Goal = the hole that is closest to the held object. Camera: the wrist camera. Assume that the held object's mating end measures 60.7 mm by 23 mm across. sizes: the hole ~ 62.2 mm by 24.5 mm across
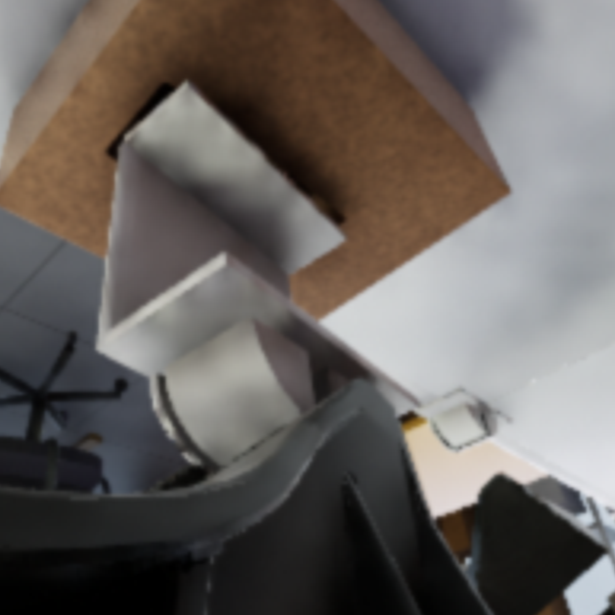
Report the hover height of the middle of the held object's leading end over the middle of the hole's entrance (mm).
3.7
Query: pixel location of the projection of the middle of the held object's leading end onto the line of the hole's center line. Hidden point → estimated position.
(236, 198)
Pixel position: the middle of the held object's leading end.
(243, 191)
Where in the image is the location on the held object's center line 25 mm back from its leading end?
(248, 262)
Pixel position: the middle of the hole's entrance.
(235, 188)
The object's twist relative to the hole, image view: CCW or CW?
CW
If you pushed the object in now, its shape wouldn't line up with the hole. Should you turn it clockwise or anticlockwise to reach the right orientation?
Turn it anticlockwise.
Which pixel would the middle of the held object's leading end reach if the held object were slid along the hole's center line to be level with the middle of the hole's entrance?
(242, 181)
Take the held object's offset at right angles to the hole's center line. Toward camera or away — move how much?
2.1 mm away from the camera.
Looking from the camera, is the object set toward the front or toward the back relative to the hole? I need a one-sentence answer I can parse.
It is set toward the front.
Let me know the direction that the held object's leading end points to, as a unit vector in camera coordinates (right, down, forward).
[-0.09, -0.80, 0.59]
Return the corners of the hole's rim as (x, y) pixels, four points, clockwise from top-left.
(164, 80), (347, 219), (285, 266), (103, 152)
